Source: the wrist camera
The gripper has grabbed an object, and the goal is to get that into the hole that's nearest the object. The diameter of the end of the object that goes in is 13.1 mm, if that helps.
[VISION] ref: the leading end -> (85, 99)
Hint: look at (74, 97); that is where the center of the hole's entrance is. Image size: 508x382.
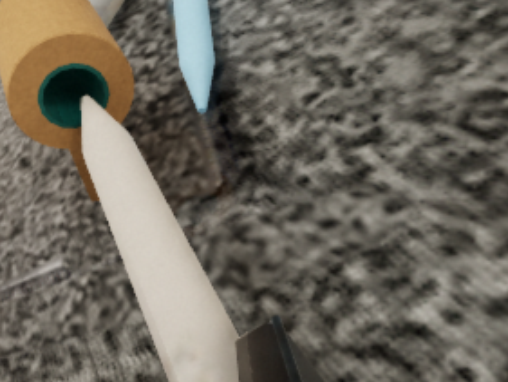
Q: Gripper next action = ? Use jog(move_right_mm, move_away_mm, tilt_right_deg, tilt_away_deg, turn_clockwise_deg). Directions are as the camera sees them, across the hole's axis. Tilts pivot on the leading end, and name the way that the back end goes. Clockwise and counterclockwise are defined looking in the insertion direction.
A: jog(-2.7, -0.1, 0, -1, 0)
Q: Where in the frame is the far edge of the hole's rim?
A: (85, 121)
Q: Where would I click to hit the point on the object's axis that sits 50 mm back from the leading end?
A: (145, 230)
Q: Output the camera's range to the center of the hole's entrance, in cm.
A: 12.4 cm
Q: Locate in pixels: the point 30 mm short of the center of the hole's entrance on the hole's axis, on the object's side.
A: (103, 164)
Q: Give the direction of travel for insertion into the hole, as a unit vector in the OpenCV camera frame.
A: [-0.36, -0.73, 0.58]
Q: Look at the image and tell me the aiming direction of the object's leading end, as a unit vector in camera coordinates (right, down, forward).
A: [-0.35, -0.74, 0.57]
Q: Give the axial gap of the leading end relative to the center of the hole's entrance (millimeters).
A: 2.9 mm
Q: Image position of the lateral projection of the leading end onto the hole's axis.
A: (77, 103)
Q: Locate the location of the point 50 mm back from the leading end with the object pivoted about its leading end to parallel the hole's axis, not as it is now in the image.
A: (146, 228)
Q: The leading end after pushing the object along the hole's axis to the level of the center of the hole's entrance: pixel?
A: (83, 94)
